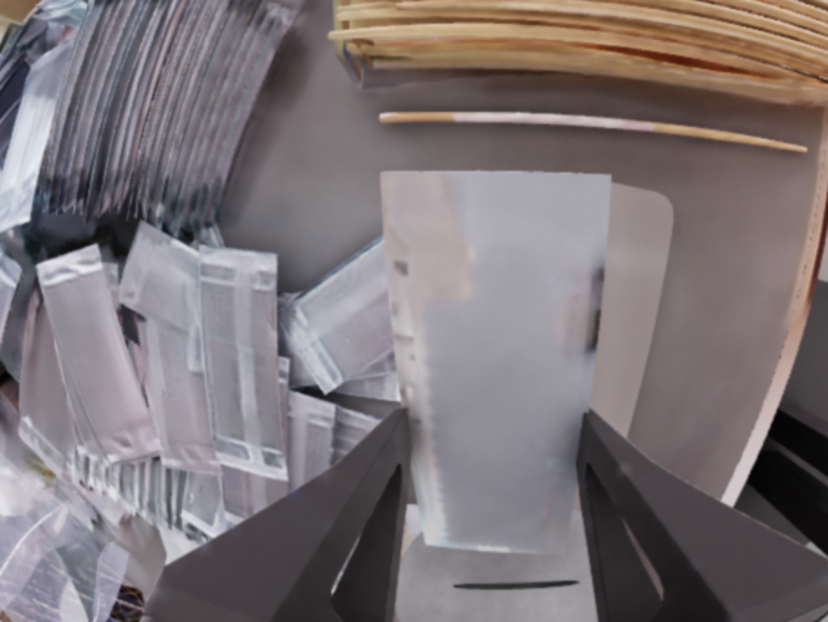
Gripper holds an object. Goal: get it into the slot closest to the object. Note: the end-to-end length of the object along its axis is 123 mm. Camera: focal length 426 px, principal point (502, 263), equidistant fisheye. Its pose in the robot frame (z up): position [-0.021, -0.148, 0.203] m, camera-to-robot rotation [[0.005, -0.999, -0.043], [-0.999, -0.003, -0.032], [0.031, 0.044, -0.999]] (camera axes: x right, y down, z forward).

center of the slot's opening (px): (516, 586)
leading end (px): (494, 551)
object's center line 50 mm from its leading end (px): (493, 451)
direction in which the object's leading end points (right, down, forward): [-0.01, 0.95, 0.31]
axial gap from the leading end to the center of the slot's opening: 0.0261 m
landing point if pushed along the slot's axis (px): (494, 581)

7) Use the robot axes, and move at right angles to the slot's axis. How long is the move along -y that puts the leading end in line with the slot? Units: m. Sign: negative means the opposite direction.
0.0086

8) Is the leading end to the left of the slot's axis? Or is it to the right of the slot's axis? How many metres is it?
left, 0.0088 m

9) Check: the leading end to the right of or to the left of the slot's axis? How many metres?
left, 0.0088 m

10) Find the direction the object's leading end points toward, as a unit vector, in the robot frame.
[-0.96, -0.01, -0.27]

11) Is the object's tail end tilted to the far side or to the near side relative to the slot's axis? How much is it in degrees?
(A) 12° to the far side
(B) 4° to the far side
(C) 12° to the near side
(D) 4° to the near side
B

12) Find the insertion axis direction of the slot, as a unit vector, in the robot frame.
[-0.94, 0.00, -0.33]

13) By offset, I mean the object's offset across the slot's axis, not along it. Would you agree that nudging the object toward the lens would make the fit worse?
No

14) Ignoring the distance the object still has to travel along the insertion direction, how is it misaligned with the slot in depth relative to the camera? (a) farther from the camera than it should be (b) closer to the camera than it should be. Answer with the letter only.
a

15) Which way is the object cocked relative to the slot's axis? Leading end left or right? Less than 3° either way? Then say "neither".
neither
